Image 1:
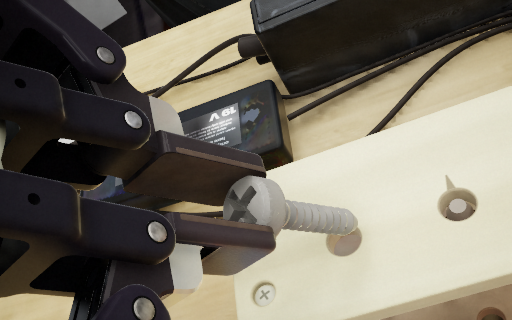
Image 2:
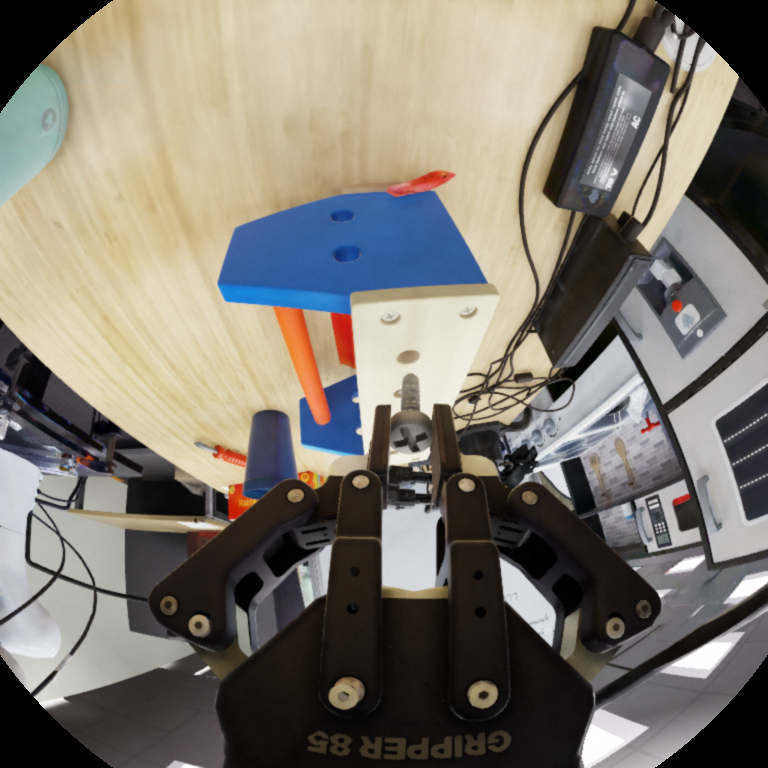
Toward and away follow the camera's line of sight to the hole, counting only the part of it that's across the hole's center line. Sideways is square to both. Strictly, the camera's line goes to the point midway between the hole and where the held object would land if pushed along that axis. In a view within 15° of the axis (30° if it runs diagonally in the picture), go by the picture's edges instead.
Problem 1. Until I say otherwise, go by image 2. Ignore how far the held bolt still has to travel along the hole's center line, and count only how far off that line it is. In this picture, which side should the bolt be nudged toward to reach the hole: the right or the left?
It should be nudged toward the right.
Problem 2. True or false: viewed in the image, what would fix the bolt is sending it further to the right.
True
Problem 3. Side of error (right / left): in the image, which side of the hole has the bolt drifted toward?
Left
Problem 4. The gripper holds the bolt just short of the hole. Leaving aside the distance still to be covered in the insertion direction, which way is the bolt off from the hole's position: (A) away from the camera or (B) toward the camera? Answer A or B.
A
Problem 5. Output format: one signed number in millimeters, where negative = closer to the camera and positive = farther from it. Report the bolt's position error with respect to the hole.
5.3
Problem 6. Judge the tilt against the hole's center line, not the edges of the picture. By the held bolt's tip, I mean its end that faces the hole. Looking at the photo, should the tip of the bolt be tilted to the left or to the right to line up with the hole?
To the left.
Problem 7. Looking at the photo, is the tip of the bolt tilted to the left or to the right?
To the right.
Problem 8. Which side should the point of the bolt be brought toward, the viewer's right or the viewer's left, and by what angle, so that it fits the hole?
The viewer's left, 7°
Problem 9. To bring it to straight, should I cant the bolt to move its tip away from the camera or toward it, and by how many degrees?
Tip toward the camera, 30°
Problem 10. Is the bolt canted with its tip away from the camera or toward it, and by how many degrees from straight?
Tip away from the camera, 30°
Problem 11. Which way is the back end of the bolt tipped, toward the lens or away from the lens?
Toward the lens
